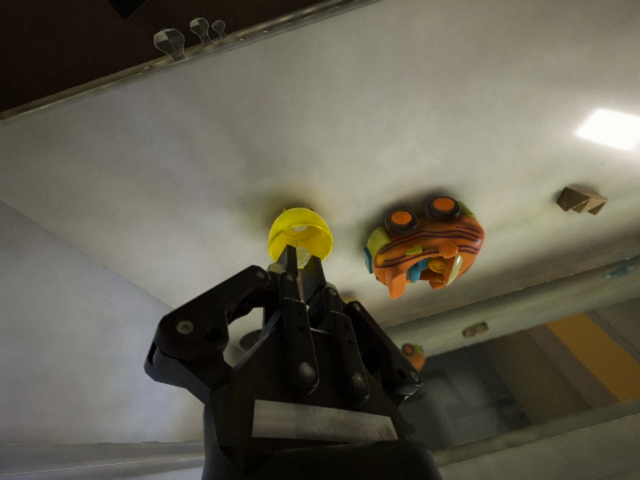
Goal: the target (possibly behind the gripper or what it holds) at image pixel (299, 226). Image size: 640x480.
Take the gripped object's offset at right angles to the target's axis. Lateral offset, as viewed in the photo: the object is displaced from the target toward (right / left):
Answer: Left

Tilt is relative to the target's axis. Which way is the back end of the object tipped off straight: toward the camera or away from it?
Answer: The back end is tipped toward the camera.

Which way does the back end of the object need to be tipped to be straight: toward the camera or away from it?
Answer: The back end needs to be tipped away from the camera.
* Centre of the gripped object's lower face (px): [297, 256]
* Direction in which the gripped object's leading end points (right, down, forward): [-0.16, -0.50, 0.85]
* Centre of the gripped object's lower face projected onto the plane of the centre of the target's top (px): [293, 227]
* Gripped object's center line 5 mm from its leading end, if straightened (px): [298, 260]
